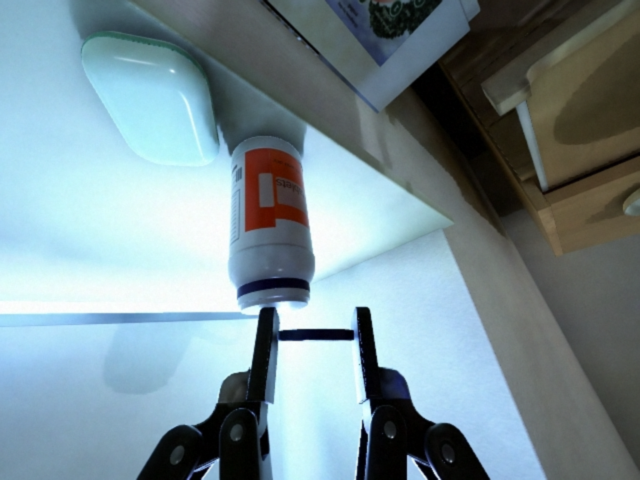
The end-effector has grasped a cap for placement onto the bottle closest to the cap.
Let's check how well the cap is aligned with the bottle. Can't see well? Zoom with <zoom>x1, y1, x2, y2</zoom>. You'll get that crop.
<zoom>180, 210, 410, 440</zoom>
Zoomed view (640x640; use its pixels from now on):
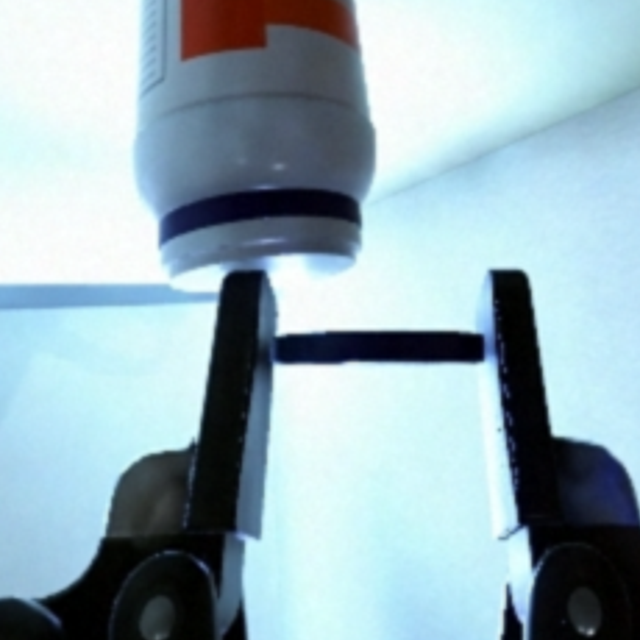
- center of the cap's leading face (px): [380, 336]
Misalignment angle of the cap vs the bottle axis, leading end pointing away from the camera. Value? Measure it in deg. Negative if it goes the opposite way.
-2
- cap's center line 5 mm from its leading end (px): [380, 365]
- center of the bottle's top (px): [265, 275]
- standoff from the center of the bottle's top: 14 mm
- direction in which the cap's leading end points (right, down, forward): [0.00, -0.91, 0.42]
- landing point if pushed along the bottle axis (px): [371, 261]
